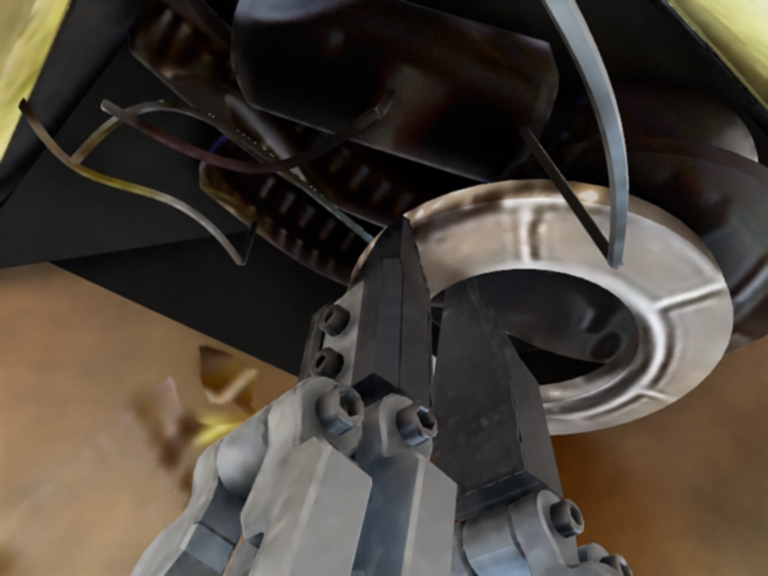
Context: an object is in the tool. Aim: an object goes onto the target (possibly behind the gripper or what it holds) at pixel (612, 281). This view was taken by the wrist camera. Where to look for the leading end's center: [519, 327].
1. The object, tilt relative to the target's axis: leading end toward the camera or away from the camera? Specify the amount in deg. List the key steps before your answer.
Leading end at [519, 327]
10 mm back along its center line: [520, 355]
If it were straight, that would be at [514, 356]
The difference has a component of 1.8 px toward the camera
At about 1.83 px/mm, that's 1.8 / 1.83 = 1.0 mm
Its rear end leans asin(1.0 / 10) = 6° that way, so its leading end points away from the camera
Answer: Away, 6 deg

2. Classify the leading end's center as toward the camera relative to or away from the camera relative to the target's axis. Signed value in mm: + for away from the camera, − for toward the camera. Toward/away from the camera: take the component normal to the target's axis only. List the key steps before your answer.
Leading end at [519, 327], target at [612, 281]
Gap along the axis ≈ 12.7 mm
Pushed straight on, it lands at [525, 293]
Its miss has a component of 20.9 px away from the camera
Scale that way ≈ 2.13 px/mm
Offset = 20.9 / 2.13 = 9.8 mm
Answer: +9.8

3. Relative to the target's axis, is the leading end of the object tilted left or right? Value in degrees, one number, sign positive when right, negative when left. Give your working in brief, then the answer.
Leading end at [519, 327]
10 mm back along its center line: [520, 355]
If it were straight, that would be at [514, 356]
The difference has a component of 6.0 px right
At about 3.69 px/mm, that's 6.0 / 3.69 = 1.6 mm
Its rear end leans asin(1.6 / 10) = 9° that way, so its leading end points left
Answer: -9

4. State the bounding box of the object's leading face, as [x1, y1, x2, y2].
[347, 179, 724, 418]

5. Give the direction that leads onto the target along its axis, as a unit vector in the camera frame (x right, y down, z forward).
[0.29, -0.78, 0.55]
